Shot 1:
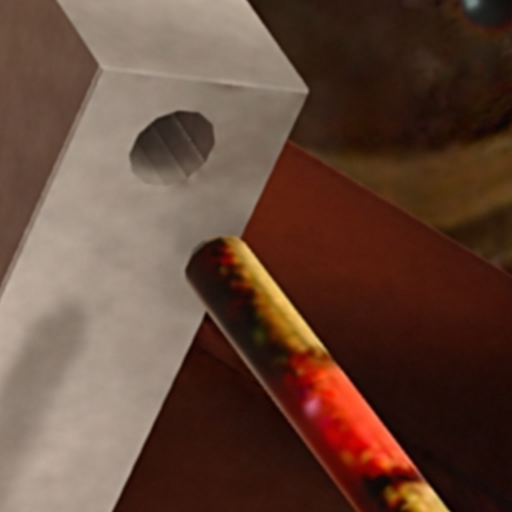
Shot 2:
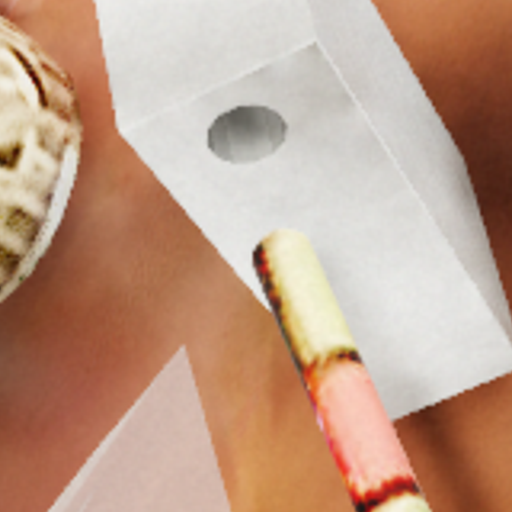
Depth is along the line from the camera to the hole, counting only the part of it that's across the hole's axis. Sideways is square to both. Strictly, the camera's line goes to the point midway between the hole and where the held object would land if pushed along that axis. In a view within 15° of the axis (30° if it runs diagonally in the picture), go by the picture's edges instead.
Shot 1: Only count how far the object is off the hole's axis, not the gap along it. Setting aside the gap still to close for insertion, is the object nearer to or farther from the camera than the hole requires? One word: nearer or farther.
farther
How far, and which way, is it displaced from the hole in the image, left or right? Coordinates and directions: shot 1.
2.9 mm left
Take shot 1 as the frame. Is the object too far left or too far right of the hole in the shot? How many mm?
Left, 2.9 mm
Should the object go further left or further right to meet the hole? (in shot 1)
right
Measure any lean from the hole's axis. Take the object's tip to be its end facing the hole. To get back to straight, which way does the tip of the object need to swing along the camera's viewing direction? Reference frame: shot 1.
Away from the camera
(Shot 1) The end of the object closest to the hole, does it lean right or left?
It leans left.
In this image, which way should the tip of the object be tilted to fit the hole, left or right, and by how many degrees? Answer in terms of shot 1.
Right, 3.0 degrees
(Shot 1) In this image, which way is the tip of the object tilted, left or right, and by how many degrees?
Left, 3.0 degrees
